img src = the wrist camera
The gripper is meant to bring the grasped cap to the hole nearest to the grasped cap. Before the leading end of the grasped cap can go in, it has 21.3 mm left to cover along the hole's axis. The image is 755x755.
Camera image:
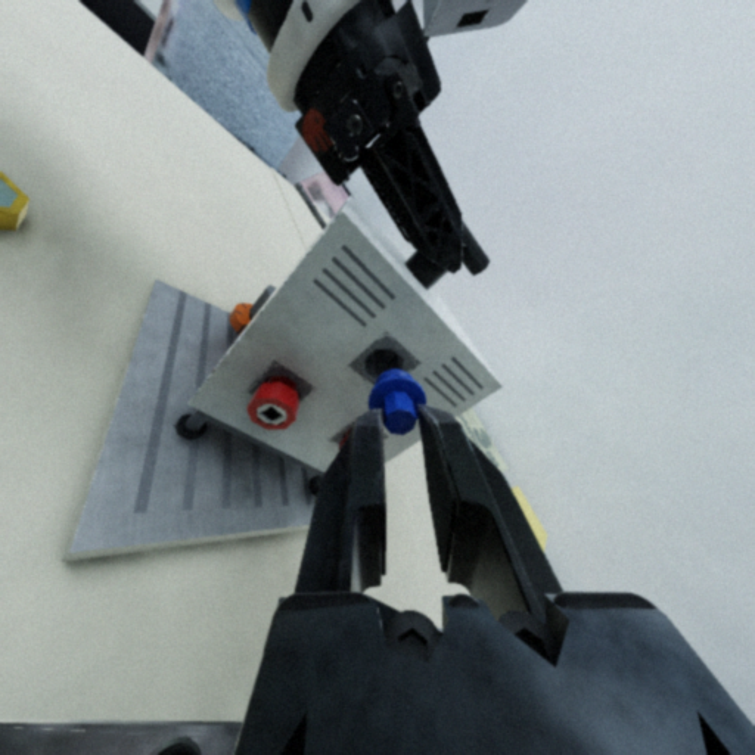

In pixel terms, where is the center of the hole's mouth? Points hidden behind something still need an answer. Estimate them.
(382, 365)

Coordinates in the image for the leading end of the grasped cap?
(394, 385)

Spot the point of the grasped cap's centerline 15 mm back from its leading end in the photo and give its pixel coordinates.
(397, 403)

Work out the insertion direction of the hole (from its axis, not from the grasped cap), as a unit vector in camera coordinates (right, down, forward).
[-0.06, -0.59, 0.81]

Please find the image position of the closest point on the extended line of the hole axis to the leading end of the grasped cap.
(386, 391)

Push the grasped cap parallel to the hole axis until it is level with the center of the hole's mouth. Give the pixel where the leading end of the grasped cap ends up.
(389, 360)

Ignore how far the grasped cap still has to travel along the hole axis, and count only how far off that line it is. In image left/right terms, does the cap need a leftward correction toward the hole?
Yes

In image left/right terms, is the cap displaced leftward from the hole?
No

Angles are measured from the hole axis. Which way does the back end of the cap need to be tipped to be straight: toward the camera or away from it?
The back end needs to be tipped away from the camera.

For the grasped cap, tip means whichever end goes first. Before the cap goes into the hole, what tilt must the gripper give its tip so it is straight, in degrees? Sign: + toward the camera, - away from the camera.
+10°

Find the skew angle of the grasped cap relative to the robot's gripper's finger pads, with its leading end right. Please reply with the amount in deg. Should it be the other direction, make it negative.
-1
